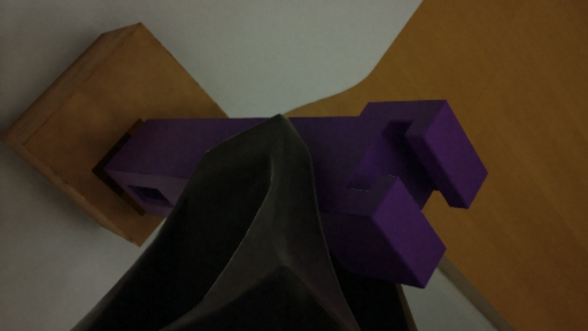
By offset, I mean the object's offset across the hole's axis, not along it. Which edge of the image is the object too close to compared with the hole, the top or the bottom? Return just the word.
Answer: top
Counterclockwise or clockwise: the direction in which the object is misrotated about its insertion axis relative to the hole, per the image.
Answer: clockwise
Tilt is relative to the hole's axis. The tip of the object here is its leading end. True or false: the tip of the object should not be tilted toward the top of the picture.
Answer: False
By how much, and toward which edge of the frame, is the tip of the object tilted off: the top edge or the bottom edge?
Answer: 4° toward the bottom edge
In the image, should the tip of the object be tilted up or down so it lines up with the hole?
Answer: up
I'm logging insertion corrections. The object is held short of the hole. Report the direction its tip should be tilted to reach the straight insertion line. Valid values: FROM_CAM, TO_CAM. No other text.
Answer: FROM_CAM
